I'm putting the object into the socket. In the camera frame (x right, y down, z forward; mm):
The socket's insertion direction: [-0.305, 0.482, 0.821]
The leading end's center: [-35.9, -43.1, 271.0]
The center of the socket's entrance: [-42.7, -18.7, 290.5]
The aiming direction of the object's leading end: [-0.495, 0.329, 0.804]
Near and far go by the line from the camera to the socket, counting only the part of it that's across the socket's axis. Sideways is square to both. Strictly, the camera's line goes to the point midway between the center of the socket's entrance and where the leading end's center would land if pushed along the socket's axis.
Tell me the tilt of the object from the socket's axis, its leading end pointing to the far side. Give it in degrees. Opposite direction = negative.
5

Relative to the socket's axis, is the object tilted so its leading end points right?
no

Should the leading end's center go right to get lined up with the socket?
yes

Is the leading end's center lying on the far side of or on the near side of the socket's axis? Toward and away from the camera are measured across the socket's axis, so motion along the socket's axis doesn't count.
far side
